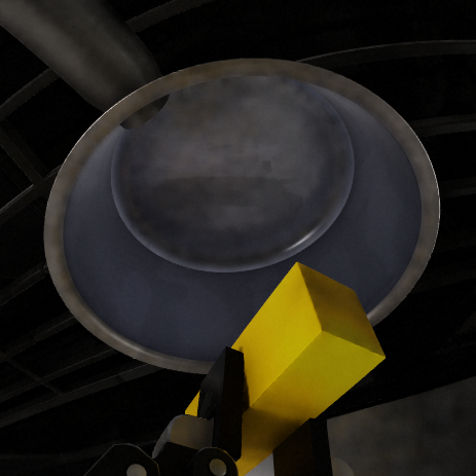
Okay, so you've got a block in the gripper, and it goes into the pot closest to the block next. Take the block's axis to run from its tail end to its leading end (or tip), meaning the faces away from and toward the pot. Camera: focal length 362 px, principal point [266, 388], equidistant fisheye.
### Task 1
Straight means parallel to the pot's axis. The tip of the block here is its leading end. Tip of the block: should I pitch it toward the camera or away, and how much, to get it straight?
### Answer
Toward, 7°

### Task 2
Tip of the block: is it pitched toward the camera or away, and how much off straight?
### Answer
Away, 7°

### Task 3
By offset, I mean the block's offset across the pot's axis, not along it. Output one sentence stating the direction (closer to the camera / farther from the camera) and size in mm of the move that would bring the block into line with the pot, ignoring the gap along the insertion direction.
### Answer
Move it 14 mm closer to the camera.

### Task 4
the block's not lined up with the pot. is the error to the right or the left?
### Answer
to the left

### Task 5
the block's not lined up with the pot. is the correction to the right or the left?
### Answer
to the right
